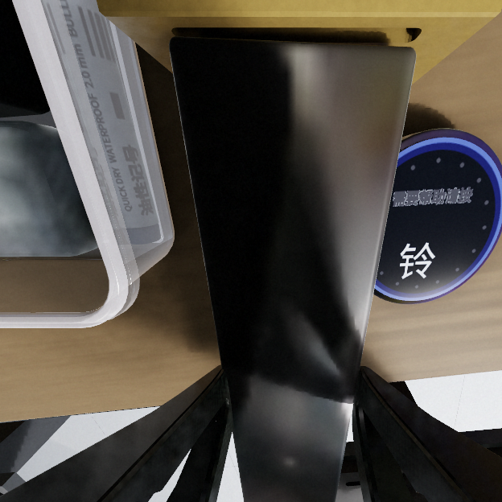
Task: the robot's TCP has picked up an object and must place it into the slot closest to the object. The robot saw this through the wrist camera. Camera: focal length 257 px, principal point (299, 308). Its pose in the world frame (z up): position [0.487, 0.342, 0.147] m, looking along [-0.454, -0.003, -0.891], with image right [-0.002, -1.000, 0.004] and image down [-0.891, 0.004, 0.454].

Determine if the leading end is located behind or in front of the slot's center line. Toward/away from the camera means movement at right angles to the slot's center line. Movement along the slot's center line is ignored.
in front
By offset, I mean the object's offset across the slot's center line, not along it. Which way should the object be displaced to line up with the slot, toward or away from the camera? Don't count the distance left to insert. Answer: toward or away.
away
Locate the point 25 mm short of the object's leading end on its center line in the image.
(293, 187)
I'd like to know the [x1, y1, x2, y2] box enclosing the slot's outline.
[167, 27, 425, 42]
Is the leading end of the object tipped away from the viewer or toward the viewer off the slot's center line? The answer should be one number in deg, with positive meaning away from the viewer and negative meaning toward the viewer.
-2
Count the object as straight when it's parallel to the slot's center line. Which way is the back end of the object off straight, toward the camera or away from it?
Away from the camera, by 2°.
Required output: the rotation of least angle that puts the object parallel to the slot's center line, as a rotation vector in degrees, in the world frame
[0, 2, 1]
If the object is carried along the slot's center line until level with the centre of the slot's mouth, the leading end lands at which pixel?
(294, 27)
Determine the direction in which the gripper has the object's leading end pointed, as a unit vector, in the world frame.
[1.00, -0.02, 0.04]
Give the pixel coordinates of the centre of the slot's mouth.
(296, 35)
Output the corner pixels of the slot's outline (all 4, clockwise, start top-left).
(167, 27), (425, 27), (412, 42), (180, 42)
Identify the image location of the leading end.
(294, 43)
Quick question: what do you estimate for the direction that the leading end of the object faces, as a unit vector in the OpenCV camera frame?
[0.02, -0.87, -0.49]
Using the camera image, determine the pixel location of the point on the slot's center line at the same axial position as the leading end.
(297, 50)
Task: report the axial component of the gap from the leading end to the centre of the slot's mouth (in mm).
2
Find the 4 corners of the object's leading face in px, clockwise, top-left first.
(164, 32), (421, 44), (410, 53), (174, 43)
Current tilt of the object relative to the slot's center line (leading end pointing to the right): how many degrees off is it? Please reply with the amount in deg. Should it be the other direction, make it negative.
1
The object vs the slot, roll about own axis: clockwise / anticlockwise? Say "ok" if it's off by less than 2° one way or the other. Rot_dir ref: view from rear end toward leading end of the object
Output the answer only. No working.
ok
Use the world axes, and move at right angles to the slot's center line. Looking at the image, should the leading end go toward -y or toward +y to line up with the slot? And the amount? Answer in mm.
0 mm
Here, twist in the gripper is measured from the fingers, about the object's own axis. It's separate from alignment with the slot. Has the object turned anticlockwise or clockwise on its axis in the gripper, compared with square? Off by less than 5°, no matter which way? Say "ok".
ok
